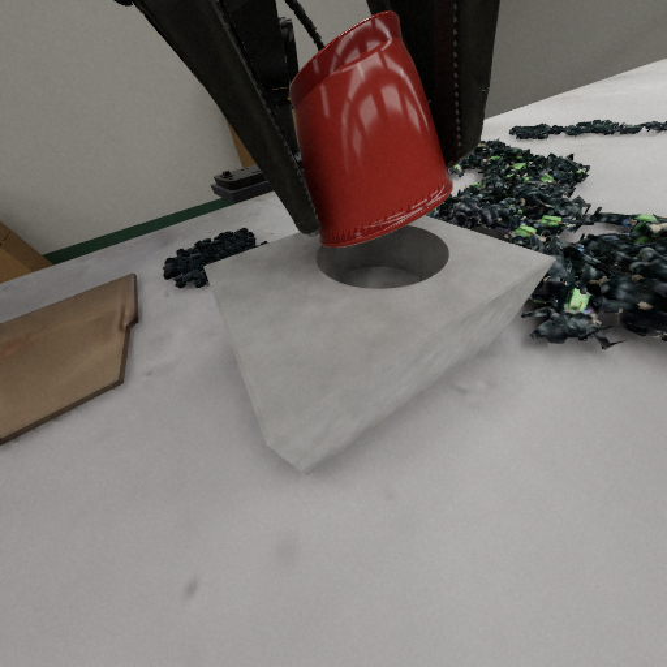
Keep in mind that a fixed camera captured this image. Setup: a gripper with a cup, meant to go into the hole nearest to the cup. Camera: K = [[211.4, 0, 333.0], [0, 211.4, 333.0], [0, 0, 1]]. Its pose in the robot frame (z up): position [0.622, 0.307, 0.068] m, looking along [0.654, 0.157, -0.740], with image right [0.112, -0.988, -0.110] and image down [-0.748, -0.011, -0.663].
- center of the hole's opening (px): (378, 249)
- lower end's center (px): (379, 215)
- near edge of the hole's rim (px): (377, 288)
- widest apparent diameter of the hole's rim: 133 px
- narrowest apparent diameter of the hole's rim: 65 px
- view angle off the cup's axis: 76.7 degrees
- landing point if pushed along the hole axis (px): (377, 249)
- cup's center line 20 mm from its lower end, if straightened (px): (383, 121)
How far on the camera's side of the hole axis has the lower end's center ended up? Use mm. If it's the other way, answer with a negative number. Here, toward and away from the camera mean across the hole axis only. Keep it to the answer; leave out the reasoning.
-0.7
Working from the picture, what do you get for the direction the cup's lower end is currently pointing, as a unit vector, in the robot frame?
[-0.11, -0.31, -0.95]
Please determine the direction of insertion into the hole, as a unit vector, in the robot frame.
[0.00, 0.00, -1.00]
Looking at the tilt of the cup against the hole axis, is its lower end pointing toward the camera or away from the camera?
toward
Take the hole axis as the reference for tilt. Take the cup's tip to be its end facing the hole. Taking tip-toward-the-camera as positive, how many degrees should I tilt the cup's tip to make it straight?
-5.6 degrees
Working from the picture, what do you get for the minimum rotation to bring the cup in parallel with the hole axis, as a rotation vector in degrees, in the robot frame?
[18, -6, 0]
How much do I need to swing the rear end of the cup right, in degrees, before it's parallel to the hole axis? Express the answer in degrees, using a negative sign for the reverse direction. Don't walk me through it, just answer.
18.2
